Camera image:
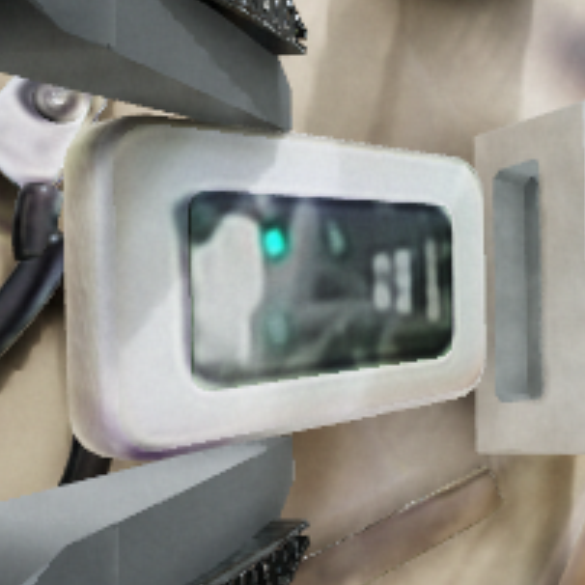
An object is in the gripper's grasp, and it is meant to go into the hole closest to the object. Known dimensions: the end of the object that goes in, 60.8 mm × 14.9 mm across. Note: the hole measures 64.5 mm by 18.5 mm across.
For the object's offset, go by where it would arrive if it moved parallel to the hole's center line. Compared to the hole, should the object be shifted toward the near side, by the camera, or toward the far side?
Toward the near side, 7.7 mm.

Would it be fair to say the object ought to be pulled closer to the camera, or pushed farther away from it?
pulled

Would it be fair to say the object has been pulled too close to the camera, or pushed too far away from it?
pushed

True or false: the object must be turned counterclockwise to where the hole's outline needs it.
True

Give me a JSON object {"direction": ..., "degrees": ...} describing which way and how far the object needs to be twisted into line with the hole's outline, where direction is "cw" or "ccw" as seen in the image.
{"direction": "ccw", "degrees": 6.0}

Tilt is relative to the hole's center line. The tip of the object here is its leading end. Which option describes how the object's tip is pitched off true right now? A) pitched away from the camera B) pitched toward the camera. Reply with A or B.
A

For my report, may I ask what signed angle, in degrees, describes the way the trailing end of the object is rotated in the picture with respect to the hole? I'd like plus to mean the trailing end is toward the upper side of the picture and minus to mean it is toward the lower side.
-5.4°
